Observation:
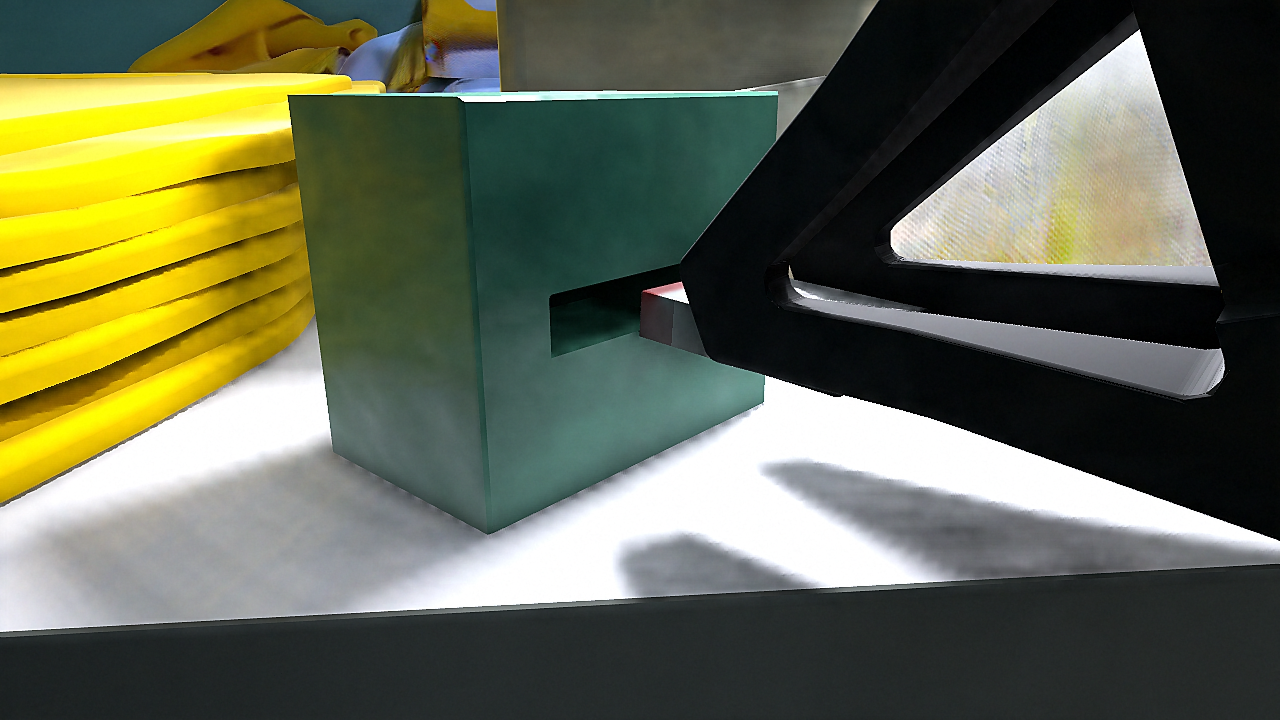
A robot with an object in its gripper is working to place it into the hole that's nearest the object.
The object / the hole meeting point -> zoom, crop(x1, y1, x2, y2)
crop(420, 60, 860, 500)
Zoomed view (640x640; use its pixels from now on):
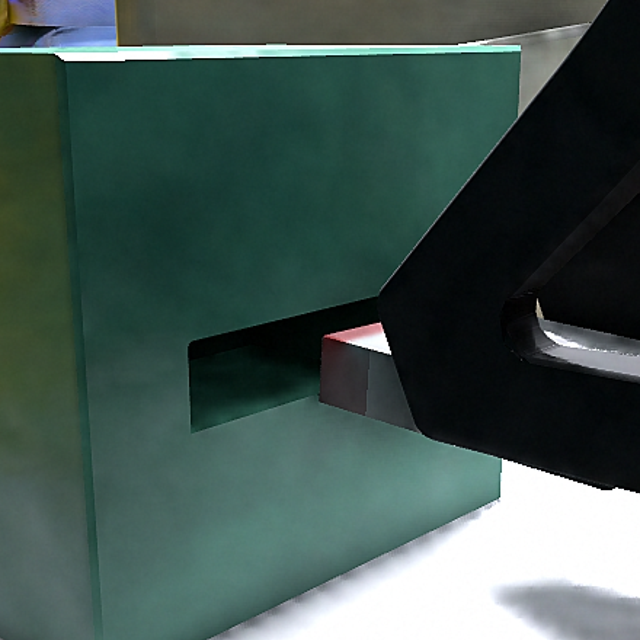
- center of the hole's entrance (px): (293, 359)
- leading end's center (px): (396, 347)
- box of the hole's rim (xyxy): [187, 294, 382, 433]
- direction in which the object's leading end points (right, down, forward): [-0.75, -0.26, 0.61]
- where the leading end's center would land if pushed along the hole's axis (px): (392, 347)
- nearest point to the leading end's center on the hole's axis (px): (296, 360)
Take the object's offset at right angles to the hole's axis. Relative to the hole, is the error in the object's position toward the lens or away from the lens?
Away from the lens
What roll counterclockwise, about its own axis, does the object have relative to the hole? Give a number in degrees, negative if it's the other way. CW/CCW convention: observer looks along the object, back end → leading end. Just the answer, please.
-1
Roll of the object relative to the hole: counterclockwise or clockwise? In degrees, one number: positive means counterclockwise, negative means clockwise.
-1
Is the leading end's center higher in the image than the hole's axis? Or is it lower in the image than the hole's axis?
higher
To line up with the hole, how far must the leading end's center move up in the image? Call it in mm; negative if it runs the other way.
-3.4
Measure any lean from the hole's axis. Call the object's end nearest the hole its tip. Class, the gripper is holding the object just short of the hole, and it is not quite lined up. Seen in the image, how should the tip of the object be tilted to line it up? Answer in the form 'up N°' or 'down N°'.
down 3°
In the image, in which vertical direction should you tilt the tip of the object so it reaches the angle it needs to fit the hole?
Down
